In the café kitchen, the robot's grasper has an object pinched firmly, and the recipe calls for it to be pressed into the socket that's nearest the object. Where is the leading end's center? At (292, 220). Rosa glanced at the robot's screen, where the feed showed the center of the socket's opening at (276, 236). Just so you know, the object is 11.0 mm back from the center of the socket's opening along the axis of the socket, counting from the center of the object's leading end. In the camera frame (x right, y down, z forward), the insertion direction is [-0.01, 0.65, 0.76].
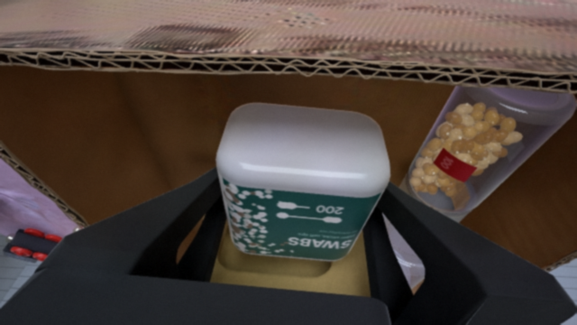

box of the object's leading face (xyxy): [231, 187, 351, 260]
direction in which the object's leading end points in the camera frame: [-0.07, 0.66, 0.75]
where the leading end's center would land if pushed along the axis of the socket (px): (292, 230)
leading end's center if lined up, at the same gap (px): (275, 226)
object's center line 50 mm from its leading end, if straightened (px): (294, 159)
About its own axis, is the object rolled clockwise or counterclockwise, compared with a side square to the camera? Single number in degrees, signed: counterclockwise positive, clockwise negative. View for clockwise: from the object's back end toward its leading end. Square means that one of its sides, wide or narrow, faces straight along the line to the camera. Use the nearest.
+4.8
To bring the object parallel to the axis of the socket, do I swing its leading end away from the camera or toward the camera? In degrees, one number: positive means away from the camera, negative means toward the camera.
+0.9
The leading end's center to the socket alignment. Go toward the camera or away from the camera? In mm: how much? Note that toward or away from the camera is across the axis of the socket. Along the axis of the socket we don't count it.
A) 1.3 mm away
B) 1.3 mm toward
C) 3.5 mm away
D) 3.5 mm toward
D
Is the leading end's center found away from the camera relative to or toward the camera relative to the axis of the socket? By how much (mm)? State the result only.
away, 3.5 mm
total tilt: 3.5°
